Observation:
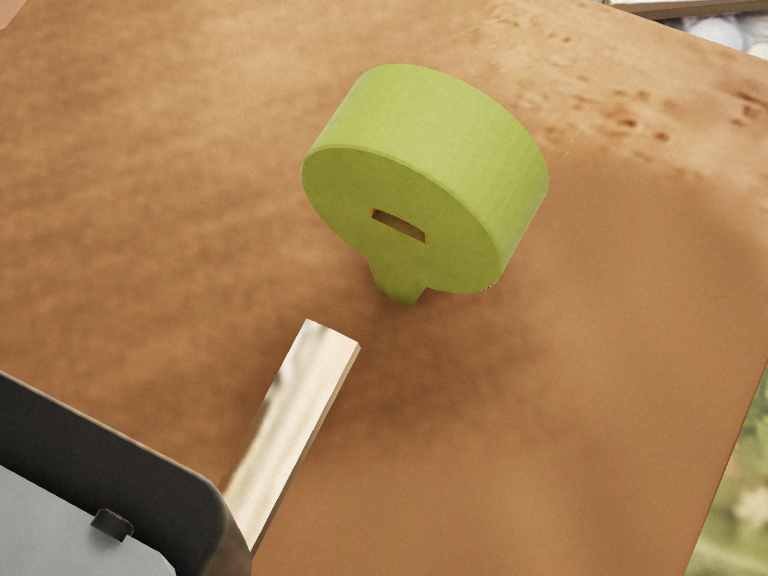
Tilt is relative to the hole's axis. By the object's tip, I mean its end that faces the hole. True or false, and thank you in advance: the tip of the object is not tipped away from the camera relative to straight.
True

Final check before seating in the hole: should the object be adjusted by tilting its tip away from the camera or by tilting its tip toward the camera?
It should be adjusted by tilting its tip 9° away from the camera.

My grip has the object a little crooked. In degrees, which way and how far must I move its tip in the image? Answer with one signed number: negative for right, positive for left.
-4°

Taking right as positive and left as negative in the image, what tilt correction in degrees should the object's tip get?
4°
